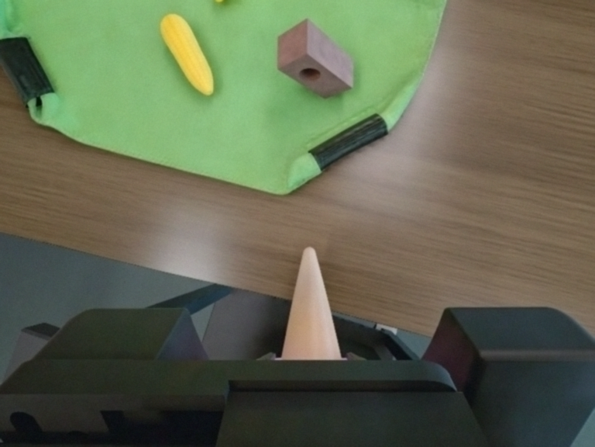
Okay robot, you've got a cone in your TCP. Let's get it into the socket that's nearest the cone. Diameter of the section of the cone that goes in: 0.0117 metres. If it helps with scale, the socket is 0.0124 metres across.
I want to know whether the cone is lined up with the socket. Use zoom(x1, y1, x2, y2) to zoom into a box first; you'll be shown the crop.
zoom(110, 10, 460, 360)
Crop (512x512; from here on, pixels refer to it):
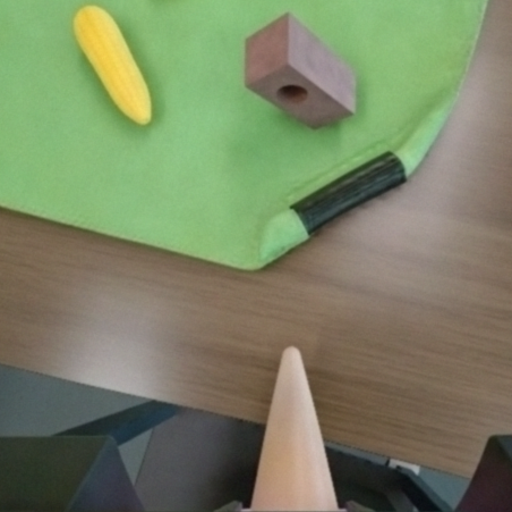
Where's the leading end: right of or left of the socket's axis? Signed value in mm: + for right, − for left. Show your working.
Leading end at (291, 346), socket at (291, 94)
Gap along the axis ≈ 95.1 mm
Pushed straight in, it lands at (293, 93)
Its miss has a component of 1.8 px right
Scale that way ≈ 2.64 px/mm
Offset = 1.8 / 2.64 = 0.7 mm
Answer: 0.7
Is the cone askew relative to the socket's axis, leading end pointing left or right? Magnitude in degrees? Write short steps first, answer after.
Leading end at (291, 346)
50 mm back along its center line: (293, 497)
If it were straight, that would be at (289, 490)
The difference has a component of 3.1 px right
At about 2.97 px/mm, that's 3.1 / 2.97 = 1.0 mm
Its back end leans asin(1.0 / 50) = 1° that way, so its leading end points left
Answer: left, 1 degree
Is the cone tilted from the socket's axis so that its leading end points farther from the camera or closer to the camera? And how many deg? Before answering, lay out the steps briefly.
If it were straight, the cone would be seen about 89° from end-on
It's seen about 76° from end-on
Its back end leans 89 - 76 = 13° closer to the camera, so its leading end points farther from the camera
Answer: farther, 13 degrees
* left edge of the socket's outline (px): (275, 94)
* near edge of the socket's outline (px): (291, 85)
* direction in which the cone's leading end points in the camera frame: [0.00, -0.95, 0.31]
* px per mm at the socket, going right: 2.6
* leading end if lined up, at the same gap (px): (289, 346)
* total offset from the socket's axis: 0.9 mm
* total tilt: 13 degrees
